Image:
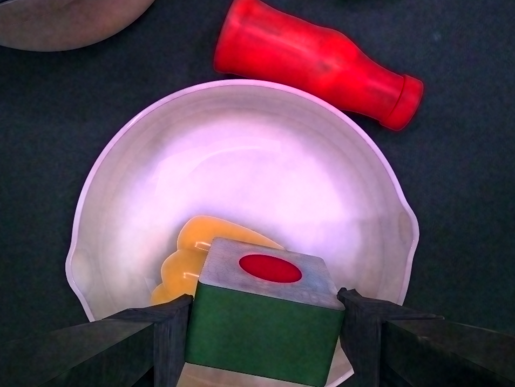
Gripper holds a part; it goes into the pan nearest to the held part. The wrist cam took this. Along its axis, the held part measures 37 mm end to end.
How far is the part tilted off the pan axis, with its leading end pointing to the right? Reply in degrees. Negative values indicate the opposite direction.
-1.0
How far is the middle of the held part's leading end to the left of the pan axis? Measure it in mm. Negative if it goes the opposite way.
-7.0
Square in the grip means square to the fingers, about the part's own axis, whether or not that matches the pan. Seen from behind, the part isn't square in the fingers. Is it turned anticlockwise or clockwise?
clockwise
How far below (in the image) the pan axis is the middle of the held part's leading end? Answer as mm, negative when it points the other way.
8.1
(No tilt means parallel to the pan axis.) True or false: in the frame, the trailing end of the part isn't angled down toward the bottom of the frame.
False
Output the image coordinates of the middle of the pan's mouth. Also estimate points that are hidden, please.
(242, 249)
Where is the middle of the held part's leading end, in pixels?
(262, 276)
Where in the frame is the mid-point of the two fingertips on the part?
(265, 302)
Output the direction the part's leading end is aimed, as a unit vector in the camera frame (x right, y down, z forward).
[-0.02, -0.16, 0.99]
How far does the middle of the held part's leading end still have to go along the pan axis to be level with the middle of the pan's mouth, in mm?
Hard to tell when looking along the axis: about 0 to 13 mm. A side view would help.
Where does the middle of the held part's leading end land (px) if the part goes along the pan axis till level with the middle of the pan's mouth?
(262, 272)
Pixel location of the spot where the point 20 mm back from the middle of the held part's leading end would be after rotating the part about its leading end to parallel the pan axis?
(261, 297)
